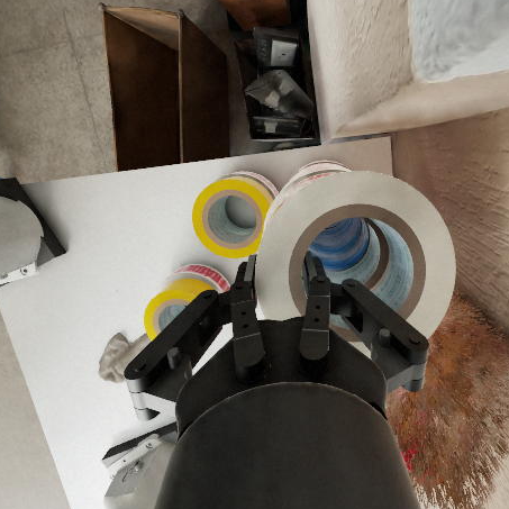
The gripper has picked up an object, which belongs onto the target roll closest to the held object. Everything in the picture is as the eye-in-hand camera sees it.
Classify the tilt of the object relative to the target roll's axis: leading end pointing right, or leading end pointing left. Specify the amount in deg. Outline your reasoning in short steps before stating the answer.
Leading end at x=344, y=258
30 mm back along its center line: x=354, y=269
If it were straight, that would be at x=349, y=274
The difference has a component of 6.5 px right
At about 1.4 px/mm, that's 6.5 / 1.4 = 4.6 mm
Its back end leans asin(4.6 / 30) = 9° that way, so its leading end points left
Answer: Left, 9°

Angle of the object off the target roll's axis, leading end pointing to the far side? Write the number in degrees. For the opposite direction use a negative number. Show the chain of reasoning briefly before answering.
Leading end at x=344, y=258
30 mm back along its center line: x=354, y=269
If it were straight, that would be at x=349, y=274
The difference has a component of 3.8 px to the near side
At about 1.3 px/mm, that's 3.8 / 1.3 = 2.9 mm
Its back end leans asin(2.9 / 30) = 6° that way, so its leading end points to the far side
Answer: 6

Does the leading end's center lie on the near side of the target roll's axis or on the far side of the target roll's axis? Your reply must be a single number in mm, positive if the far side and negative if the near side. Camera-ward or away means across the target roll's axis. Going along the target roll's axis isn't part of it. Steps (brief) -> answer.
Leading end at x=344, y=258, target roll at x=336, y=252
Gap along the axis ≈ 20.7 mm
Pushed straight on, it lands at x=341, y=249
Its miss has a component of 2.7 px to the near side
Scale that way ≈ 1.04 px/mm
Offset = 2.7 / 1.04 = 2.6 mm
Answer: -2.6

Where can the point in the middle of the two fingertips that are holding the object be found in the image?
x=280, y=267

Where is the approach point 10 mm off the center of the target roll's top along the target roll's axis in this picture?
x=337, y=257

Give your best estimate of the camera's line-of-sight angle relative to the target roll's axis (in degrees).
22°

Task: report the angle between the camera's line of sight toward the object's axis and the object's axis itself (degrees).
20°

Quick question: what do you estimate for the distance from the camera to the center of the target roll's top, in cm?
25.0 cm
